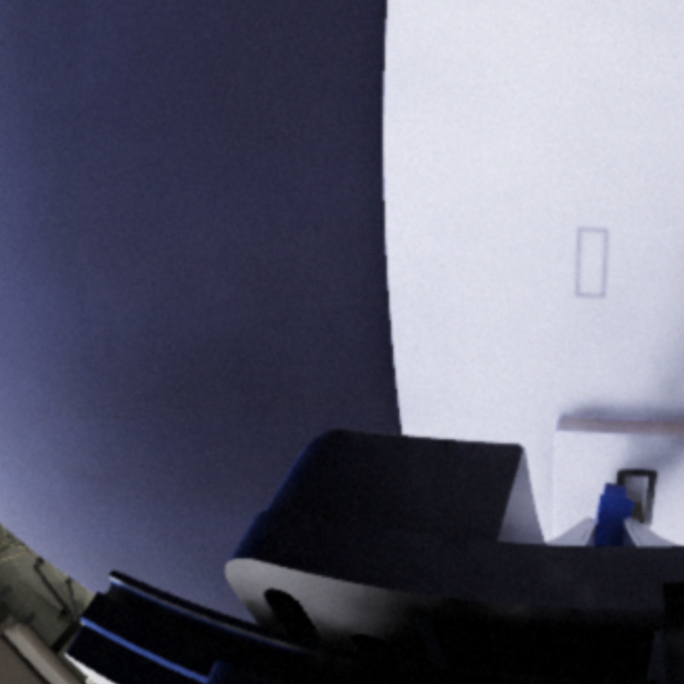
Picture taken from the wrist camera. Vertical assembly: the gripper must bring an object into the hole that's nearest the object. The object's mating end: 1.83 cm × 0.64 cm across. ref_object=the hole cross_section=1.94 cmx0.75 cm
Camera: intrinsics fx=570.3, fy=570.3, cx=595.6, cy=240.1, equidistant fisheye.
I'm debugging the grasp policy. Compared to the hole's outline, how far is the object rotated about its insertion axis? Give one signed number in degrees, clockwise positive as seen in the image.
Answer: 8°
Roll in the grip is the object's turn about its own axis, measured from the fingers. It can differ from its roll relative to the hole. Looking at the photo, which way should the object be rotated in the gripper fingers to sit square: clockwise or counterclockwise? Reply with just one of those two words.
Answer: counterclockwise
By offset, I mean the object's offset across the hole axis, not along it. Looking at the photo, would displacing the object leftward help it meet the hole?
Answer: No
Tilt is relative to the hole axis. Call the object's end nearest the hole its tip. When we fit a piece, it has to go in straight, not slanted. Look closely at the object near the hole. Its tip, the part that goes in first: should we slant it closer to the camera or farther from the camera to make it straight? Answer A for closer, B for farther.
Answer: A
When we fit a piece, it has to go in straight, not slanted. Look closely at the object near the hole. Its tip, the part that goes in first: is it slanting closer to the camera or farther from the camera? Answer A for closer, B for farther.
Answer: B
